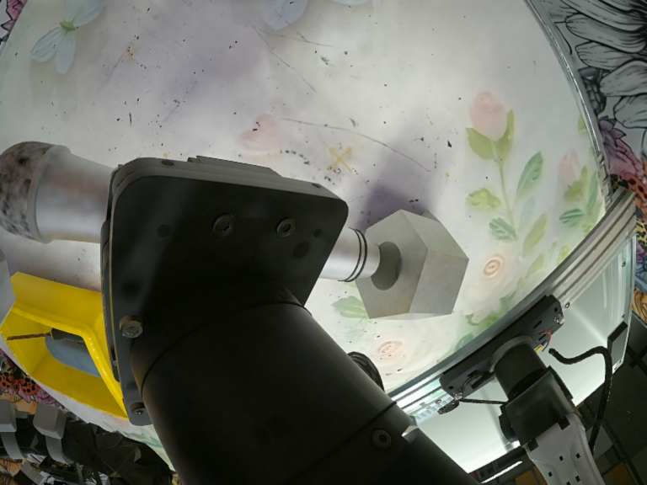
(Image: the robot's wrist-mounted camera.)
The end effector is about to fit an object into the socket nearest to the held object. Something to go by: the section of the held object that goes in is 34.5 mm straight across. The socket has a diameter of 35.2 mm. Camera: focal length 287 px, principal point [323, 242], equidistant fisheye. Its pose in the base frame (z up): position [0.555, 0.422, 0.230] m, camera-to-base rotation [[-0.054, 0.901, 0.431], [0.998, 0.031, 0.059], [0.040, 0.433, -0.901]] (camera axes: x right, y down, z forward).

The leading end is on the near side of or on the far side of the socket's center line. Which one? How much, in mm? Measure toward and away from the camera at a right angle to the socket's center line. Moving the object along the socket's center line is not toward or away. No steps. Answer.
Near side, 2 mm
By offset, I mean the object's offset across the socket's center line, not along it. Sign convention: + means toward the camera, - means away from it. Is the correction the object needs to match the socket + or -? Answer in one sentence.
The correction is -.
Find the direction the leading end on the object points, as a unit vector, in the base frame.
[0.32, 0.89, -0.32]
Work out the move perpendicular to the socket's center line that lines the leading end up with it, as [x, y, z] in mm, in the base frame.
[3.1, -1.2, -0.7]
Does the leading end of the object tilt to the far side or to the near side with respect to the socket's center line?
Far side
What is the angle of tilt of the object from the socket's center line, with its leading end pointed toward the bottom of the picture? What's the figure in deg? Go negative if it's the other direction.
+1
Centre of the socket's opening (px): [384, 265]
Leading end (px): [369, 259]
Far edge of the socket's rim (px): [370, 263]
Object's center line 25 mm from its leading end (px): [339, 253]
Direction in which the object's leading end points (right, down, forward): [0.86, 0.18, 0.48]
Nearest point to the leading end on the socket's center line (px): [367, 262]
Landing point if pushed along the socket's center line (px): [387, 262]
